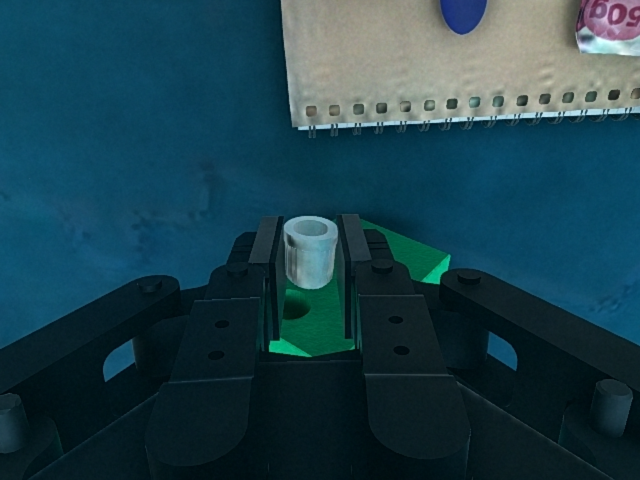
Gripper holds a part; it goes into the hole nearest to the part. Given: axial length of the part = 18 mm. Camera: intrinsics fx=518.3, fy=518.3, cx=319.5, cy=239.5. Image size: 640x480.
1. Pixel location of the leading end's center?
(309, 278)
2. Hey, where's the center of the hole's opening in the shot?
(287, 304)
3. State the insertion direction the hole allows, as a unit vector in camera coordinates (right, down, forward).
[-0.04, 0.84, 0.54]
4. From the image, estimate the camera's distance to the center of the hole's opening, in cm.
17.8 cm
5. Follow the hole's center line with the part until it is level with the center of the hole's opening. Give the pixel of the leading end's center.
(307, 321)
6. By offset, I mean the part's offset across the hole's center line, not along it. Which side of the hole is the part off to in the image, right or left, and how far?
Right, 7 mm
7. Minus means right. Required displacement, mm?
7 mm
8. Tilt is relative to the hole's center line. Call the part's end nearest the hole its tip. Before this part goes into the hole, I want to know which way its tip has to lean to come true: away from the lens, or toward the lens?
Away from the lens
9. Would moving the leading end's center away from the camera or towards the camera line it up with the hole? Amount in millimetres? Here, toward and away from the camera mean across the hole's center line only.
Away, 9 mm
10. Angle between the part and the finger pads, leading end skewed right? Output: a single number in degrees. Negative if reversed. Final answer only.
-4
